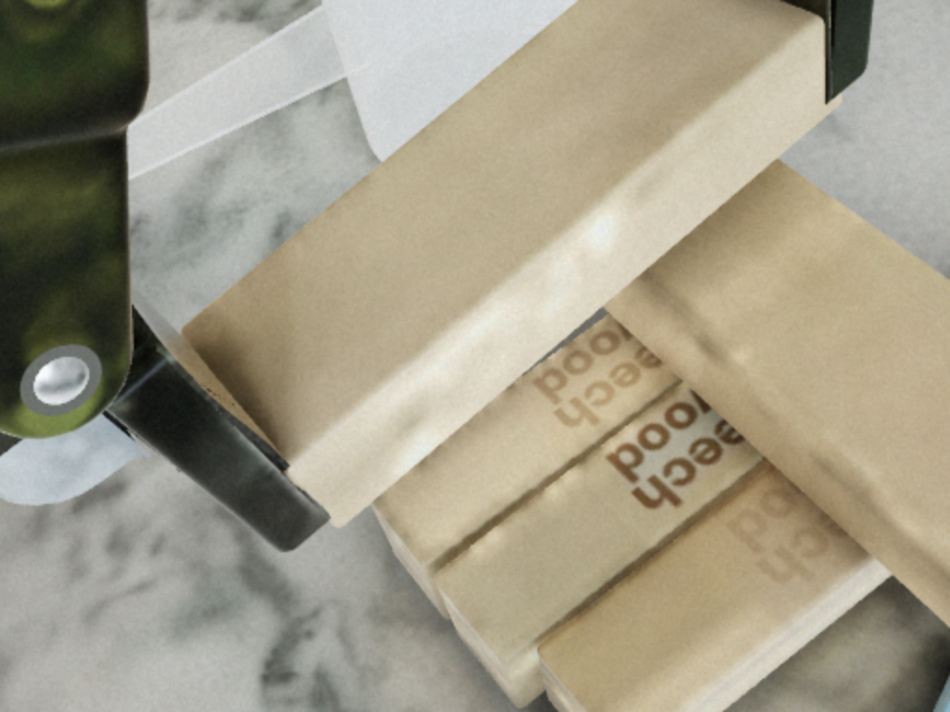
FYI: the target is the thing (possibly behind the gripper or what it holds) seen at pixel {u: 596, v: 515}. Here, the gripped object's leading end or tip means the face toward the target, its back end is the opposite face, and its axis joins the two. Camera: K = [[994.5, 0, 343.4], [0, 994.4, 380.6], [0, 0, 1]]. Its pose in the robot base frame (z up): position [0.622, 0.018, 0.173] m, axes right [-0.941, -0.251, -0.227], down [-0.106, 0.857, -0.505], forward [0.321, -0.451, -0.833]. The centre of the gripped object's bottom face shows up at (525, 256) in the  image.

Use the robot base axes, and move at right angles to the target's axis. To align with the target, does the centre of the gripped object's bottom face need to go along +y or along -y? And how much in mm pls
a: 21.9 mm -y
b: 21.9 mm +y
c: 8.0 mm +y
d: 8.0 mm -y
b
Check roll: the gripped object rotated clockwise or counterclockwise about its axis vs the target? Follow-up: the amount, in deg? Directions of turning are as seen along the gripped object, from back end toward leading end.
0.8° counterclockwise
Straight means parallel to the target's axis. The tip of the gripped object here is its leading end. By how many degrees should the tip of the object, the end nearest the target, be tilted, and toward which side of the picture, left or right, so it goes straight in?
8.1° to the left
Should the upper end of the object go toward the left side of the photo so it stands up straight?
No
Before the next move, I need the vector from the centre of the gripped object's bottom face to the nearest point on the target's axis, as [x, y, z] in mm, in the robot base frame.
[-10.8, 21.9, 0.0]
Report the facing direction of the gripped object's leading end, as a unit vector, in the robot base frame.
[-0.14, -0.02, -0.99]
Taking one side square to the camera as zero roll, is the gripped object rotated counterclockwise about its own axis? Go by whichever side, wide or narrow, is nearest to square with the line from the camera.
Yes
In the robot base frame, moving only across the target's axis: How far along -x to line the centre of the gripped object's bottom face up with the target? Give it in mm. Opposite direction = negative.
10.8
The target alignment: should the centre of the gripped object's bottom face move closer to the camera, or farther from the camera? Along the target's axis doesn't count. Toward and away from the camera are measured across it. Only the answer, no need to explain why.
Closer
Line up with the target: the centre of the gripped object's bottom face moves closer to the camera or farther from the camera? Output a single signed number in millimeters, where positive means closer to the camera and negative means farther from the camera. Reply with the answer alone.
23.8
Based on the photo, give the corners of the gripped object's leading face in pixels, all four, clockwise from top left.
(233, 396), (682, 22), (847, 102), (340, 532)
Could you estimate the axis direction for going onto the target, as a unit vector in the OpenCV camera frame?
[0.23, 0.51, 0.83]
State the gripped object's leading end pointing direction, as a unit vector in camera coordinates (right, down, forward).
[0.36, 0.50, 0.79]
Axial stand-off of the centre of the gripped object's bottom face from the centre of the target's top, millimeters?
23.5 mm
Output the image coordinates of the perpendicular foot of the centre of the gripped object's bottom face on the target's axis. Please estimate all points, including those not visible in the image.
(592, 428)
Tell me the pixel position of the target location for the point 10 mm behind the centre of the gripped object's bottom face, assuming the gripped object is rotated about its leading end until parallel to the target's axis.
(519, 201)
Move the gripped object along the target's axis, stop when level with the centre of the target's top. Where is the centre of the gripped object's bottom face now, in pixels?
(538, 359)
